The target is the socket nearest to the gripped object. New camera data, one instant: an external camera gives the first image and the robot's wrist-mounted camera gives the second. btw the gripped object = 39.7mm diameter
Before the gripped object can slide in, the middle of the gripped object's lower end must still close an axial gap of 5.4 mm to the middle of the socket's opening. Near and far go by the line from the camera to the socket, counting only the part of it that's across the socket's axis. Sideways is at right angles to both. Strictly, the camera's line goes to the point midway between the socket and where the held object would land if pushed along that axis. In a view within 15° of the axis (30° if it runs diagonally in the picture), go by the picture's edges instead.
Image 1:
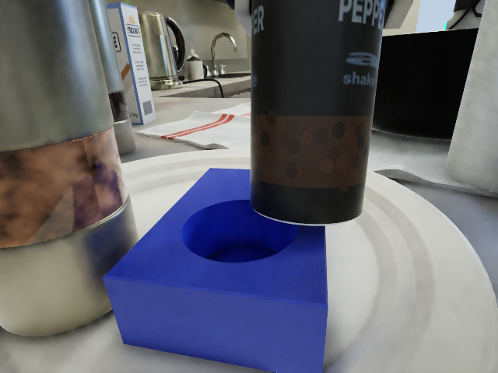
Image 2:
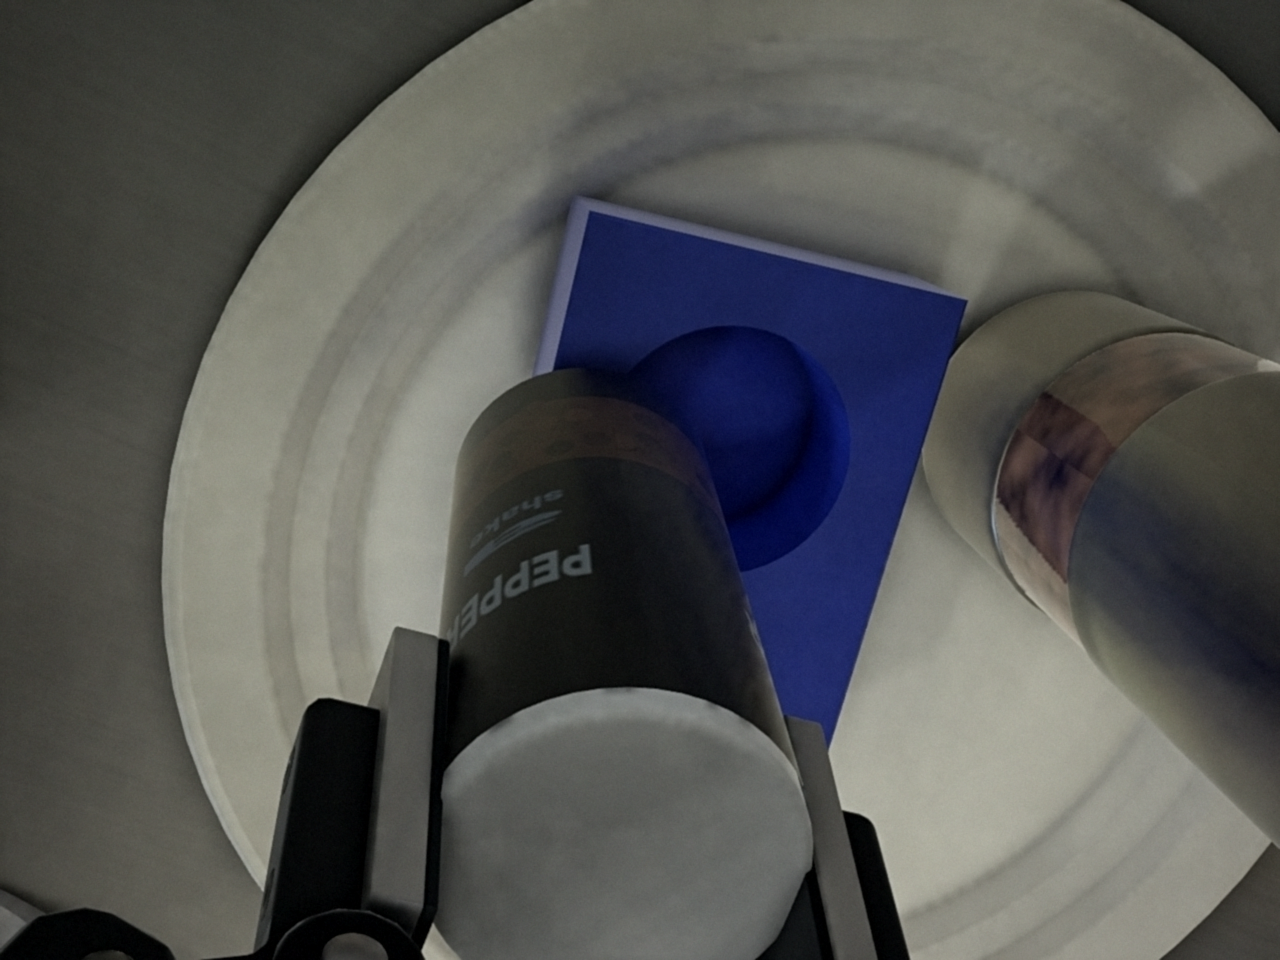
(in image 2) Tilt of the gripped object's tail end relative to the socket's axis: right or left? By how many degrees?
Left, 7 deg
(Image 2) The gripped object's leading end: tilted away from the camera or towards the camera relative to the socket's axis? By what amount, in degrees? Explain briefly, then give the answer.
Leading end at (581, 483)
50 mm back along its center line: (598, 662)
If it were straight, that would be at (621, 604)
The difference has a component of 43.0 px away from the camera
At about 7.48 px/mm, that's 43.0 / 7.48 = 5.7 mm
Its tail end leans asin(5.7 / 50) = 7° that way, so its leading end points towards the camera
=> Towards, 7 deg
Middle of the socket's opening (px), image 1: (239, 225)
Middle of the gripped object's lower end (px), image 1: (304, 206)
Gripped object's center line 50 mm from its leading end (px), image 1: (312, 59)
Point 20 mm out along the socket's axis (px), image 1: (236, 174)
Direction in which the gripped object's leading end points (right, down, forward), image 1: [-0.01, 0.97, 0.26]
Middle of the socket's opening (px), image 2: (724, 453)
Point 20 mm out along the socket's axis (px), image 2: (751, 490)
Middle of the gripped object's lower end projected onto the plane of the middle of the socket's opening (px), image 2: (578, 473)
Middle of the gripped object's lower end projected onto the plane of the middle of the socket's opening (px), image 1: (303, 218)
